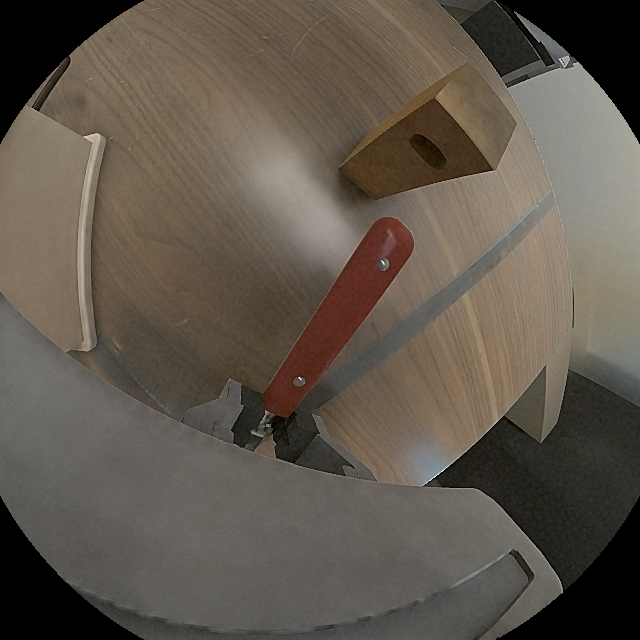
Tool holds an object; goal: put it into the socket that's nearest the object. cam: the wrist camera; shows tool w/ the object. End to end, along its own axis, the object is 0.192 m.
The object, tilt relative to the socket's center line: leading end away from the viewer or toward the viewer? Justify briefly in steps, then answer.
If it were straight, the object would be seen about 67° from end-on
It's seen about 71° from end-on
Its back end leans 71 - 67 = 4° away from the viewer, so its leading end points toward the viewer
So: Toward
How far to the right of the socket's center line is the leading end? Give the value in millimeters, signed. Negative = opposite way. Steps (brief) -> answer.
Leading end at (402, 224), socket at (428, 152)
Gap along the axis ≈ 33.5 mm
Pushed straight in, it lands at (443, 164)
Its miss has a component of 18.7 px to the right
Scale that way ≈ 2.59 px/mm
Offset = 18.7 / 2.59 = 7.2 mm
So: 7.2
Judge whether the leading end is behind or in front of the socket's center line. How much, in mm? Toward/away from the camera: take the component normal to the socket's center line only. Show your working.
Leading end at (402, 224), socket at (428, 152)
Gap along the axis ≈ 33.5 mm
Pushed straight in, it lands at (443, 164)
Its miss has a component of 1.8 px away from the viewer
Scale that way ≈ 1.49 px/mm
Offset = 1.8 / 1.49 = 1.2 mm
So: 1.2 mm behind
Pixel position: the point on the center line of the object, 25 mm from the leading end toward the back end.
(363, 282)
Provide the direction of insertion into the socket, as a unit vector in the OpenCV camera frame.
[0.57, -0.81, -0.10]
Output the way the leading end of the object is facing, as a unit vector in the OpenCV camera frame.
[0.56, -0.82, -0.17]
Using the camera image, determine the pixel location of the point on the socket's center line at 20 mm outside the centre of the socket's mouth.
(405, 184)
